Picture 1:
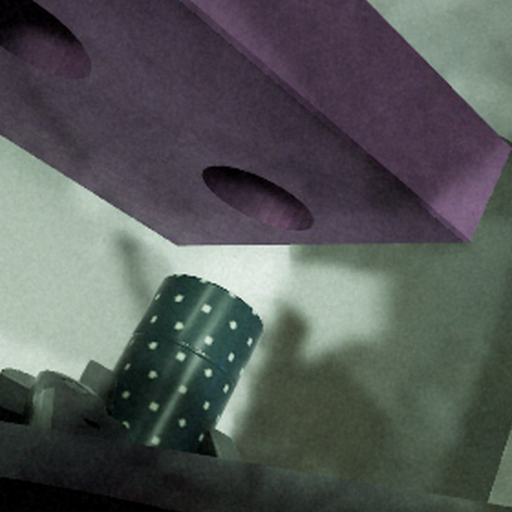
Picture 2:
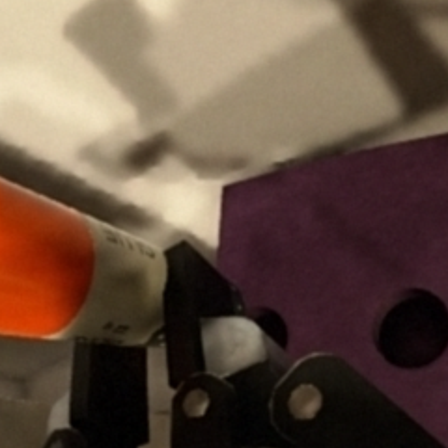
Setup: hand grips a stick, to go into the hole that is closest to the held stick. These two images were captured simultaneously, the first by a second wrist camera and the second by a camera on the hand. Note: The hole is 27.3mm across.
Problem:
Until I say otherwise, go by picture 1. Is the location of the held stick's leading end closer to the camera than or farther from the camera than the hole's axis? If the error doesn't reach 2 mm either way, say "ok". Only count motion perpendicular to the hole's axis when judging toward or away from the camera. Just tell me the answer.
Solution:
farther

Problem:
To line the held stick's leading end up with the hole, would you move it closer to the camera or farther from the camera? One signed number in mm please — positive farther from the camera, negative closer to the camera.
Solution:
-5.4

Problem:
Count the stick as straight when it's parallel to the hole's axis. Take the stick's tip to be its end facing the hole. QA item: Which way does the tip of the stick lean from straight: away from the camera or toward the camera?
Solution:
The tip leans 11.4° away from the camera.

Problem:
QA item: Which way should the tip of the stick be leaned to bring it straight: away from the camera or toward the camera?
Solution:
The tip should be leaned 11.4° toward the camera.

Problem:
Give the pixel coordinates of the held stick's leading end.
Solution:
(213, 306)

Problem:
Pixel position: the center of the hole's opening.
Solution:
(257, 199)

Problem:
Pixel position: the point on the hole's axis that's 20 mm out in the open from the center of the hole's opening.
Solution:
(220, 280)

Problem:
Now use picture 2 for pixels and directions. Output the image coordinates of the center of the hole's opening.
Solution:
(254, 340)

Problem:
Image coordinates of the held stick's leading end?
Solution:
(210, 313)

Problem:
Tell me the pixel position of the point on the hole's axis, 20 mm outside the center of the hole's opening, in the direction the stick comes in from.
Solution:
(226, 328)

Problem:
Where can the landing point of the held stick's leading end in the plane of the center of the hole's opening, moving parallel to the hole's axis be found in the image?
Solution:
(246, 330)

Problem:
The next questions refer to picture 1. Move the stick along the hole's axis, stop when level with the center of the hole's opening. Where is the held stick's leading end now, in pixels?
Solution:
(258, 209)

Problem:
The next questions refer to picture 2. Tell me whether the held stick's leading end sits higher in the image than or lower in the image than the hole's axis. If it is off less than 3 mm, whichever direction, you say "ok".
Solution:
ok

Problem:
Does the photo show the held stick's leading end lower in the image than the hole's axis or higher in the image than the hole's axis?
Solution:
higher
